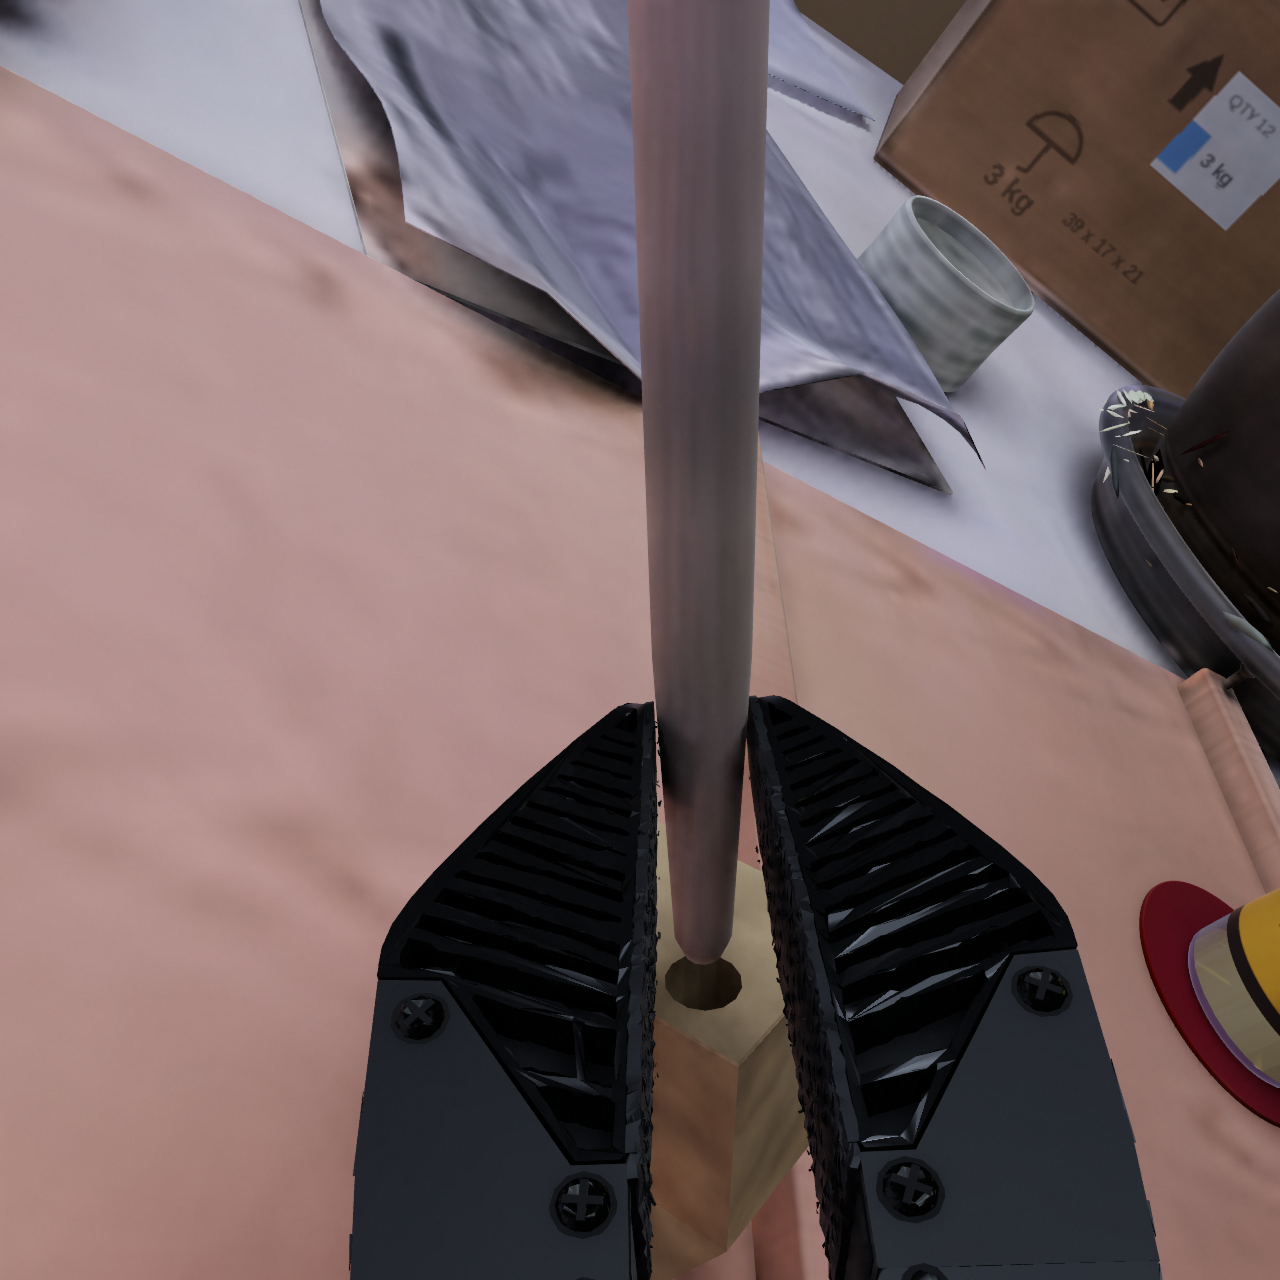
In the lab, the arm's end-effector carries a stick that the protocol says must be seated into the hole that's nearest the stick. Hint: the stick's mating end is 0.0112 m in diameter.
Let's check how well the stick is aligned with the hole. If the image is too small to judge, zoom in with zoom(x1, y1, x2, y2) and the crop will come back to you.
zoom(530, 740, 870, 1080)
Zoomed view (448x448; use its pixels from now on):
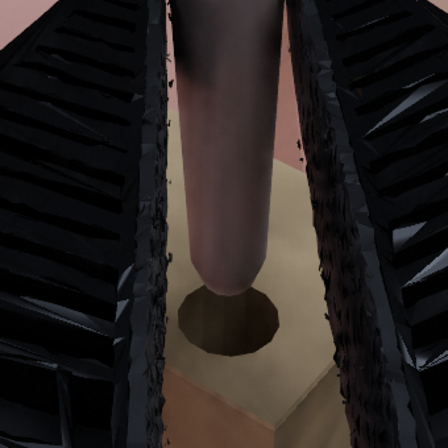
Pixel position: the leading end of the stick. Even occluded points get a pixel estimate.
(228, 273)
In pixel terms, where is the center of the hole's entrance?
(228, 318)
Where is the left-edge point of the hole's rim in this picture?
(176, 315)
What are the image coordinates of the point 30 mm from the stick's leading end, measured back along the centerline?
(227, 93)
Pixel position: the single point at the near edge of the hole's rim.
(226, 356)
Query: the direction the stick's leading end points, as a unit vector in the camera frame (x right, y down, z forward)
[0.03, 0.78, 0.62]
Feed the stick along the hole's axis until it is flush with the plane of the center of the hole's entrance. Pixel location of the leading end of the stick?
(226, 316)
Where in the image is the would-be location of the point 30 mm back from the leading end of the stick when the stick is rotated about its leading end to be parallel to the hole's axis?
(236, 64)
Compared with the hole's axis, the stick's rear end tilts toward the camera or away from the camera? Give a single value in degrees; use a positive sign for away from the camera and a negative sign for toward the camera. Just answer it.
-9
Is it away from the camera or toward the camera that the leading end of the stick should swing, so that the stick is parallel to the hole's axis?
toward
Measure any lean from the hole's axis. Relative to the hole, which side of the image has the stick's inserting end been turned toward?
Right
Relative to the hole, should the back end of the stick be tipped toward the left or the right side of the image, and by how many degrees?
Toward the right side, 2 degrees
